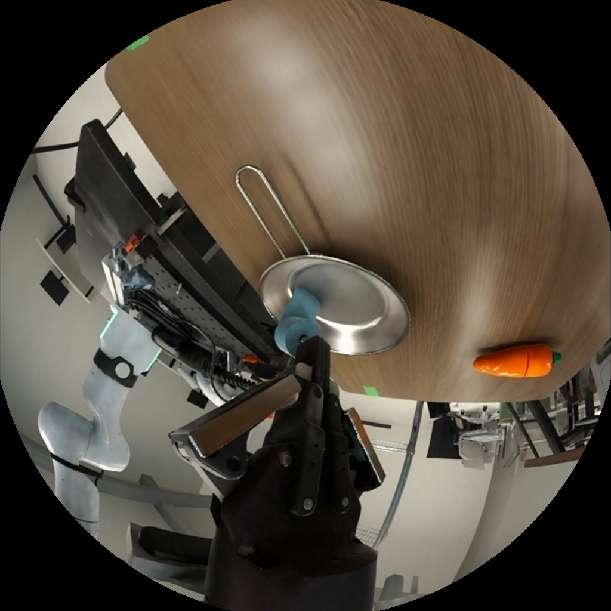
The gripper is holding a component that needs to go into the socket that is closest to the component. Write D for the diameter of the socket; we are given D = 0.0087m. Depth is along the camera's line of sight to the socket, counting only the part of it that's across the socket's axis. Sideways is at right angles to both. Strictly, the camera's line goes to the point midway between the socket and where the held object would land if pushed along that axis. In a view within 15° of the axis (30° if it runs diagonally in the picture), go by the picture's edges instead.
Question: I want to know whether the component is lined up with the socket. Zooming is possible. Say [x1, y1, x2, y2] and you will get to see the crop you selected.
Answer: [270, 290, 370, 390]
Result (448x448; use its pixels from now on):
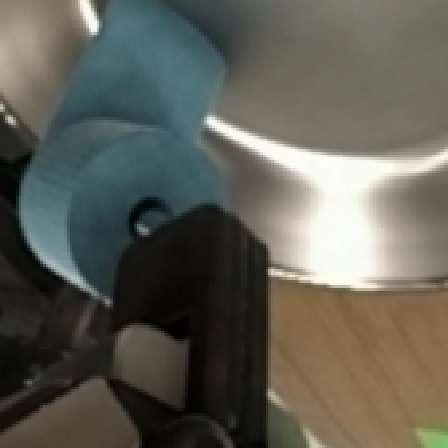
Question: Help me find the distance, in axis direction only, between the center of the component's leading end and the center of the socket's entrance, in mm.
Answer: 3.9
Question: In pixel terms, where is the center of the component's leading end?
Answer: [150, 225]
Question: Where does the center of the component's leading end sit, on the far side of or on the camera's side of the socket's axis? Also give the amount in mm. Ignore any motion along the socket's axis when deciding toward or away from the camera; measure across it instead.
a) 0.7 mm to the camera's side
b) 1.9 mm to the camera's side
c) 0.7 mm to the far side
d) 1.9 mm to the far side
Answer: b
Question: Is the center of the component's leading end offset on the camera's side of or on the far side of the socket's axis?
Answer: Camera's side
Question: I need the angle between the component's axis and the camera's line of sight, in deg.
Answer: 29
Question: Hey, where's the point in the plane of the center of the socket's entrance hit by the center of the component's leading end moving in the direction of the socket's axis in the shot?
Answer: [140, 221]
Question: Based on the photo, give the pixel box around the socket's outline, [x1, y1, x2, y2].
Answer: [128, 196, 173, 245]
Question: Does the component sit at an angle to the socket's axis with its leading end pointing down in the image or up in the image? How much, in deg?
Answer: Unclear from this view: probably between 32° up and 10° down. I'd look again from closer, or from another side.
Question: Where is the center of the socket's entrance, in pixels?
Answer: [151, 221]
